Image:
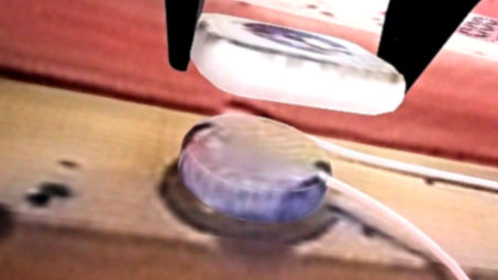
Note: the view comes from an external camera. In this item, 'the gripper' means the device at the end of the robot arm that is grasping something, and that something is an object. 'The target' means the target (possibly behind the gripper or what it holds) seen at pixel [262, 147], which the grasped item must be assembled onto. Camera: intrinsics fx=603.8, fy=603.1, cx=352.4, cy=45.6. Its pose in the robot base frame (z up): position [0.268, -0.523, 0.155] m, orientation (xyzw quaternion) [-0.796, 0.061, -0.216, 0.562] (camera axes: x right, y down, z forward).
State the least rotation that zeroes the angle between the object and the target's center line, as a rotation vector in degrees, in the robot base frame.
[8, -2, 0]
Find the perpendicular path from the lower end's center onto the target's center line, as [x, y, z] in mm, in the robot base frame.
[-1.6, 0.6, 0.0]
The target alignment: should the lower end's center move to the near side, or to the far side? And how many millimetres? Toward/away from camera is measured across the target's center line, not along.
0 mm
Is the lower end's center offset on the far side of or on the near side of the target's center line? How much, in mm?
0 mm
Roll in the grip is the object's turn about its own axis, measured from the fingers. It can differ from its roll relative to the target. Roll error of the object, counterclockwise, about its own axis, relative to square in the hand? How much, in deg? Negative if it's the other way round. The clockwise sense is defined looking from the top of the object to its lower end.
14
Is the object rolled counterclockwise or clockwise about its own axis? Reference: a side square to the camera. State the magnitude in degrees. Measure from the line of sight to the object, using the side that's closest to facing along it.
Counterclockwise, 21°
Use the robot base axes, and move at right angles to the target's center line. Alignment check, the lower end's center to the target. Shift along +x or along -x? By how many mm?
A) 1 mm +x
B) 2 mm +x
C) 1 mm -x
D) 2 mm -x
D
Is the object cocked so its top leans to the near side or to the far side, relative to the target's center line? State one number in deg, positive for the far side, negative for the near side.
8
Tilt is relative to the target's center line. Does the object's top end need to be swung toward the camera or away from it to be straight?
The top end needs to be swung toward the camera.
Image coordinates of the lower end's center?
[287, 84]
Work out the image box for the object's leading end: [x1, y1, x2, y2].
[180, 48, 405, 123]
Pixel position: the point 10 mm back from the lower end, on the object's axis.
[298, 41]
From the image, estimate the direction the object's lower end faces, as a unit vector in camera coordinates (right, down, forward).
[-0.26, 0.96, 0.14]
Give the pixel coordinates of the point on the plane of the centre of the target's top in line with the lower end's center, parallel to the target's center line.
[269, 149]
